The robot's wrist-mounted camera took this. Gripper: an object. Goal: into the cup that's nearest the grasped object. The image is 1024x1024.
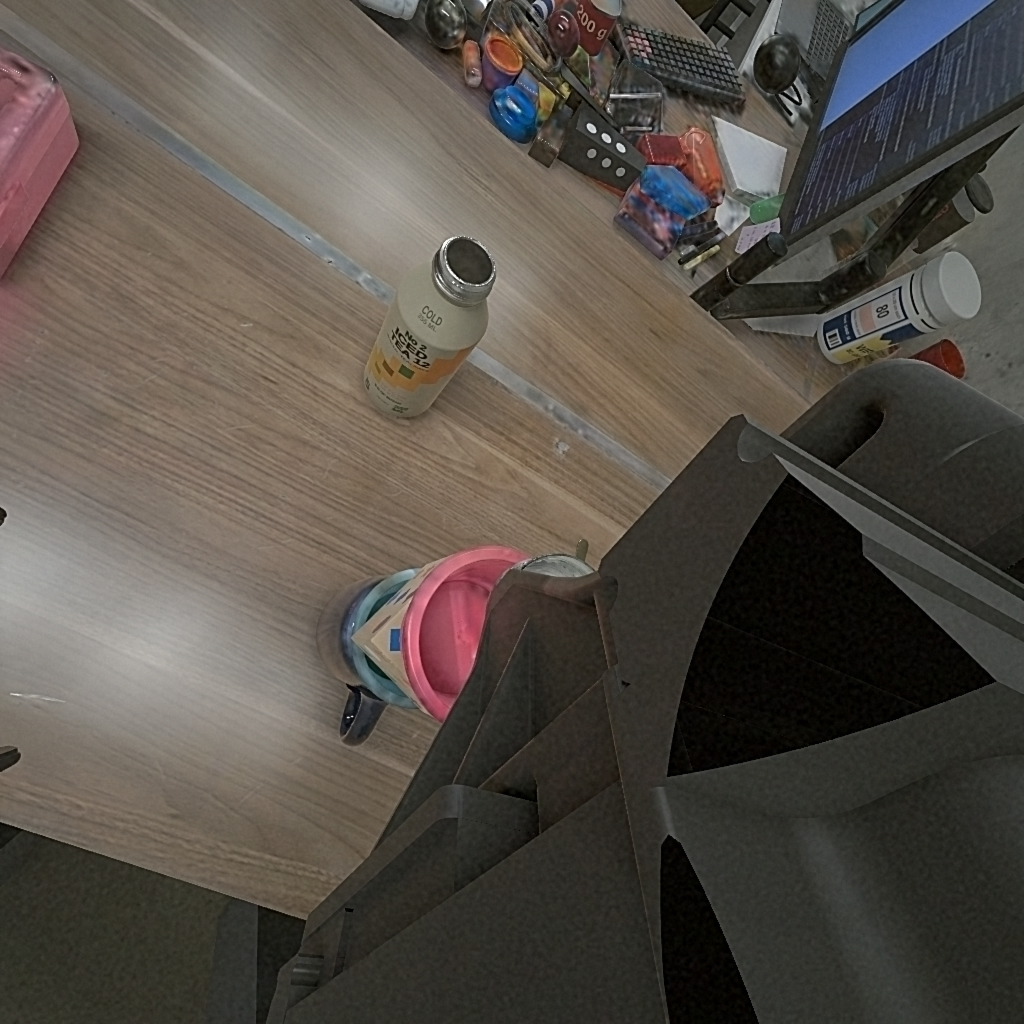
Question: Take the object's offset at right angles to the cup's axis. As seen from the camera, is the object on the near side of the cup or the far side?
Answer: near

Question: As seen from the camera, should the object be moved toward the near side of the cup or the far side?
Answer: far
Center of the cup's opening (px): (496, 638)
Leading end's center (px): (537, 617)
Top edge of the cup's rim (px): (498, 559)
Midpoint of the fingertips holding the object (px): (511, 583)
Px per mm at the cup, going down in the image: 2.7
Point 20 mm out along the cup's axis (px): (520, 639)
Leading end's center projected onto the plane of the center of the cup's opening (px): (490, 619)
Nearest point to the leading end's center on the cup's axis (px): (545, 640)
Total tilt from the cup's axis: 2°
